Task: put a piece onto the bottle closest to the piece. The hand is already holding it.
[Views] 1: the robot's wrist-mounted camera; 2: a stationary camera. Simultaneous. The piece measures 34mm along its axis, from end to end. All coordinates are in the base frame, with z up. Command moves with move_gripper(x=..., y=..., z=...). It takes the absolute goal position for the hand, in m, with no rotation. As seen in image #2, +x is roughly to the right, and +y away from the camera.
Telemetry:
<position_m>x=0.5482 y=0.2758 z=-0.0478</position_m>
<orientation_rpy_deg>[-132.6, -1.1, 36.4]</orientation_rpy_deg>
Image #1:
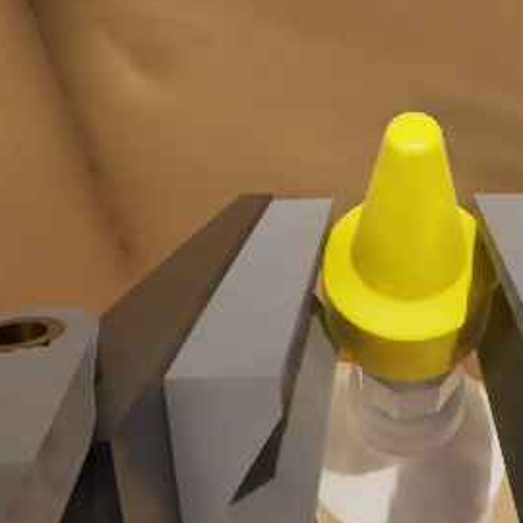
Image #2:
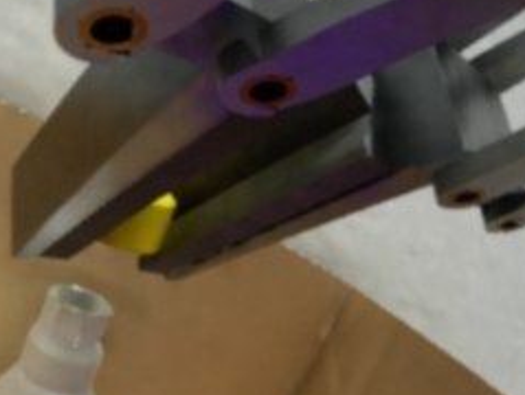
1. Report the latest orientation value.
[-132.6, -1.1, 36.4]

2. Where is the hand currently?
x=0.5482 y=0.2758 z=-0.0478
